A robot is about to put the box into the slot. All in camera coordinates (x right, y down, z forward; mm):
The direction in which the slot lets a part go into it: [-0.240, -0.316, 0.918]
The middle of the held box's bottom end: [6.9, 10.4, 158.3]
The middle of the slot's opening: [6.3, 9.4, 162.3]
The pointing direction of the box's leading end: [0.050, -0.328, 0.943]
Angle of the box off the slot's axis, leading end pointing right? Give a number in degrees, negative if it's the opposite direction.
17
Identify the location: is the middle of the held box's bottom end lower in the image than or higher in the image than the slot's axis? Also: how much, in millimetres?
0 mm
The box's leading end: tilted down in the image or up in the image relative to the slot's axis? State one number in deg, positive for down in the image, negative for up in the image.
0
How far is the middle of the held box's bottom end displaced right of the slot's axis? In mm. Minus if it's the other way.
0
